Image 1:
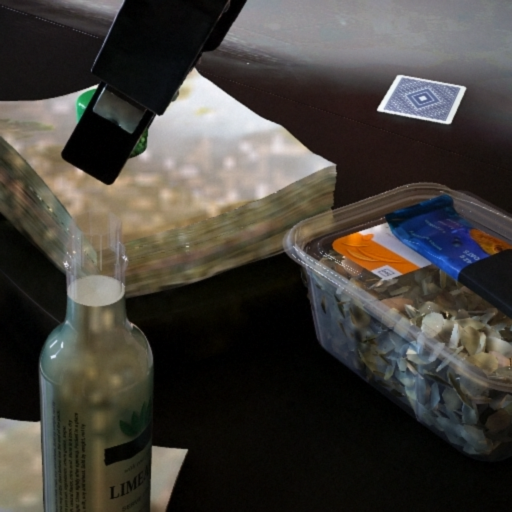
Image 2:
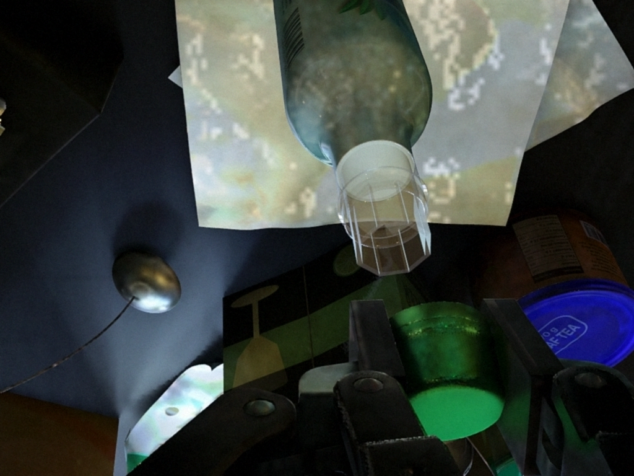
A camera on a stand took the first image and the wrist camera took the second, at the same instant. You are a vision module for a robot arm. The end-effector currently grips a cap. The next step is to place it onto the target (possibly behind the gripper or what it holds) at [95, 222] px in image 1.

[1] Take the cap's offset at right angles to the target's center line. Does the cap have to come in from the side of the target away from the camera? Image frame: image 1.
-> No
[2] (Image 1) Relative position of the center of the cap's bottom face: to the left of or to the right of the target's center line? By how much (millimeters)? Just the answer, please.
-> 6.6 mm right
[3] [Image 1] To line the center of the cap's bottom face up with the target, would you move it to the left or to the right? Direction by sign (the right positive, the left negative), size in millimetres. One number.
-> -6.6
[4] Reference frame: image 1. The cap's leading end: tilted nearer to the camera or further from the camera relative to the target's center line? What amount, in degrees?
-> 3° nearer
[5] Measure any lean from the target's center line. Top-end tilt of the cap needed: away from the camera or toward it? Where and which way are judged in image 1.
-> The top end needs tilting 3° toward the camera.
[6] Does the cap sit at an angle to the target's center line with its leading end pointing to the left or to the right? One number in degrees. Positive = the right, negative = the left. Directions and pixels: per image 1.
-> 3
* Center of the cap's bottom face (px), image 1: x=113, y=147
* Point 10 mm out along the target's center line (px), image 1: x=95, y=199
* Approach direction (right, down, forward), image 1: [-0.06, 0.85, 0.52]
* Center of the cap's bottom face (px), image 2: x=432, y=335
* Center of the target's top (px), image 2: x=394, y=249
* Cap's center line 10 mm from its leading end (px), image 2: x=439, y=374
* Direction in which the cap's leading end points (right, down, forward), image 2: [-0.06, -0.74, 0.67]
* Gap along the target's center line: 34.3 mm
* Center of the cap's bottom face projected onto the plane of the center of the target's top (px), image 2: x=405, y=227
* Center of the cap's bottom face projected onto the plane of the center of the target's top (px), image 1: x=113, y=227
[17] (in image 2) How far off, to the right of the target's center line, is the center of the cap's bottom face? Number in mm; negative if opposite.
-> 4.0
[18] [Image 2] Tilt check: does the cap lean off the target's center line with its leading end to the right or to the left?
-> Right
